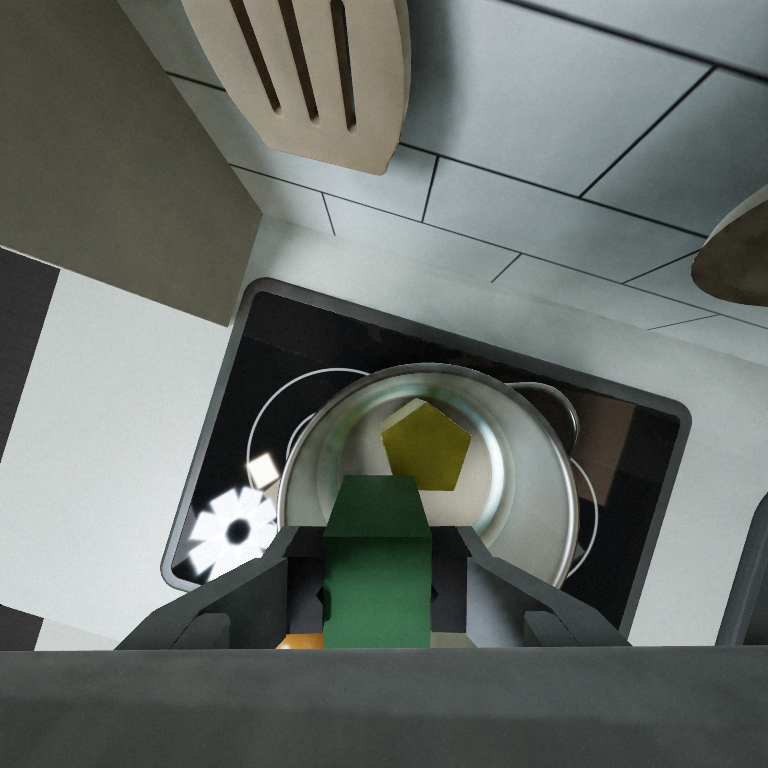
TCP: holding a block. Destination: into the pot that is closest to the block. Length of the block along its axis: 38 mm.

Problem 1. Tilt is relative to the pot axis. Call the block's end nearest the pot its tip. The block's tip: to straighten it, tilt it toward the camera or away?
Away, by 3°.

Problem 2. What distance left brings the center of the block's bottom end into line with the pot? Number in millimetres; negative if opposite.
-19.4

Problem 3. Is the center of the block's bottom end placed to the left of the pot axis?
yes

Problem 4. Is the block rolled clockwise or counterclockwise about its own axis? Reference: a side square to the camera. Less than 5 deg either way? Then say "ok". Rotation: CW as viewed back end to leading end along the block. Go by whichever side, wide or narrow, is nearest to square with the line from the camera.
ok
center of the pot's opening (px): (428, 514)
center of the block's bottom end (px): (378, 522)
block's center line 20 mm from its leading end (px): (378, 560)
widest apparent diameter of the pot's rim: 290 px
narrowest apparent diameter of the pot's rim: 287 px
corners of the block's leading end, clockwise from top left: (344, 474), (413, 475), (412, 570), (344, 569)
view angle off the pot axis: 27 deg
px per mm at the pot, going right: 2.5
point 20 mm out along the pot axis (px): (438, 544)
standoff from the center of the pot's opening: 4.1 mm
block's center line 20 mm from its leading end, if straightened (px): (377, 556)
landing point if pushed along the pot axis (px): (379, 517)
